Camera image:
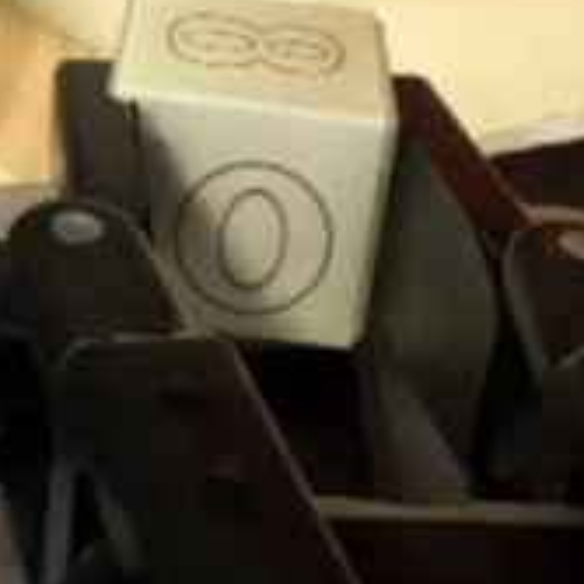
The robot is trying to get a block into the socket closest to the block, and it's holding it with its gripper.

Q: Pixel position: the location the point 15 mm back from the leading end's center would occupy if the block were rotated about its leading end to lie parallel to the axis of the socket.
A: (207, 154)
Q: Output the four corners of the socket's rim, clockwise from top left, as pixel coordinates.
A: (101, 366), (350, 341), (381, 500), (89, 523)
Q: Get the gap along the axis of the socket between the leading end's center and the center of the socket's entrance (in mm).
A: 24
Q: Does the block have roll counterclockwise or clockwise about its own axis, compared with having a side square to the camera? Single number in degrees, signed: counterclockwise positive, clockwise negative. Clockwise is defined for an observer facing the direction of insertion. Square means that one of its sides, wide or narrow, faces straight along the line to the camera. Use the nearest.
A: 4
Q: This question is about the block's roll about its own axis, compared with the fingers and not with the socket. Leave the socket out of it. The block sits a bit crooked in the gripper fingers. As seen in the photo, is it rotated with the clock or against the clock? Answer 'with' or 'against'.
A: with
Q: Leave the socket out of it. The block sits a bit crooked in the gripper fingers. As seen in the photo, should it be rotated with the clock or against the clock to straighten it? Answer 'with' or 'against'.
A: against
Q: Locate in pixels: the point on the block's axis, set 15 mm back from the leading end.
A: (242, 157)
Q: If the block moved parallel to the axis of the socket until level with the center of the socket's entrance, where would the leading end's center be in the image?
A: (253, 426)
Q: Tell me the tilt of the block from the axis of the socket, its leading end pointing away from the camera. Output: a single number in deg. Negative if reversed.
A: 4
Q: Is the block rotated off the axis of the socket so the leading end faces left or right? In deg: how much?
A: 15 degrees left
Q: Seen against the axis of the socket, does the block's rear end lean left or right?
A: right
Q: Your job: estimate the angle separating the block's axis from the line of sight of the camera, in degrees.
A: 56
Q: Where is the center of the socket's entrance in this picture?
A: (228, 427)
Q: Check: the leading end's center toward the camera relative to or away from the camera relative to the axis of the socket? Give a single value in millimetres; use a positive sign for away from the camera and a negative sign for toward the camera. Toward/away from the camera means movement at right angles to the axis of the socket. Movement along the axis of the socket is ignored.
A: 0
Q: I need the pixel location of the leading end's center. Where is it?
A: (226, 264)
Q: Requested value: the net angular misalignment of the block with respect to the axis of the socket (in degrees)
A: 15
